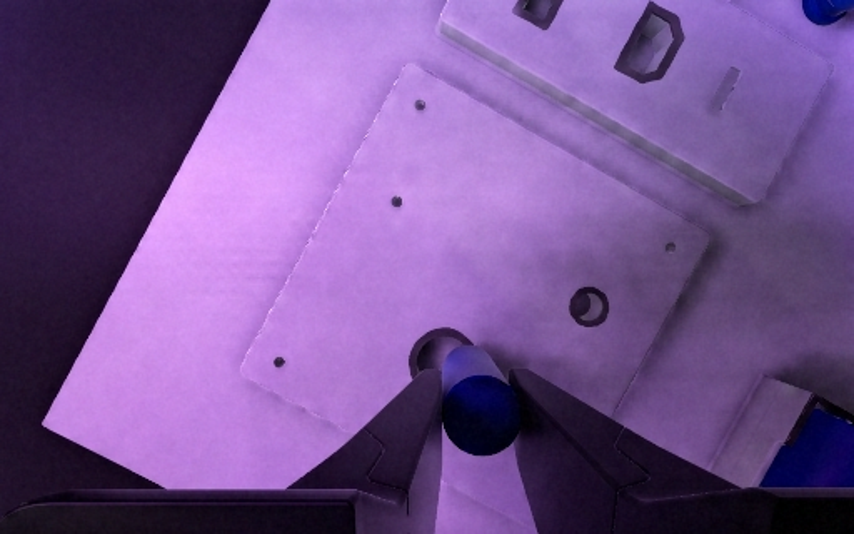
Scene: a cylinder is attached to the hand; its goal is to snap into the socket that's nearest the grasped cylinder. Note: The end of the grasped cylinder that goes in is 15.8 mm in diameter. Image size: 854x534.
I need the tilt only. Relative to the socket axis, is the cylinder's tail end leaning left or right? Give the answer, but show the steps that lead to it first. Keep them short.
Leading end at (468, 371)
30 mm back along its center line: (474, 392)
If it were straight, that would be at (484, 403)
The difference has a component of 9.2 px left
At about 4.2 px/mm, that's 9.2 / 4.2 = 2.2 mm
Its tail end leans asin(2.2 / 30) = 4° that way, so its leading end points right
So: Left
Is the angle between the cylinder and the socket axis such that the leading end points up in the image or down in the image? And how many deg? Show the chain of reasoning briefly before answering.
Leading end at (468, 371)
30 mm back along its center line: (474, 392)
If it were straight, that would be at (484, 403)
The difference has a component of 10.7 px up in the image
At about 4.18 px/mm, that's 10.7 / 4.18 = 2.6 mm
Its tail end leans asin(2.6 / 30) = 5° that way, so its leading end points down in the image
So: 5° down
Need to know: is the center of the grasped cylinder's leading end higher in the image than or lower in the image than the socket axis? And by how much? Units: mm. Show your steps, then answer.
Leading end at (468, 371), socket at (443, 363)
Gap along the axis ≈ 5.4 mm
Pushed straight in, it lands at (466, 366)
Its miss has a component of 3.3 px down in the image
Scale that way ≈ 3.17 px/mm
Offset = 3.3 / 3.17 = 1.0 mm
So: 1.0 mm lower
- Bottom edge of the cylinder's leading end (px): (468, 397)
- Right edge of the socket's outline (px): (471, 363)
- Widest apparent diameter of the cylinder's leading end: 53 px
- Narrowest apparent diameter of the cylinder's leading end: 52 px
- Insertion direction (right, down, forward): [-0.04, -0.03, 1.00]
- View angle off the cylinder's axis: 10°
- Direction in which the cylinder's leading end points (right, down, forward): [0.04, 0.05, 1.00]
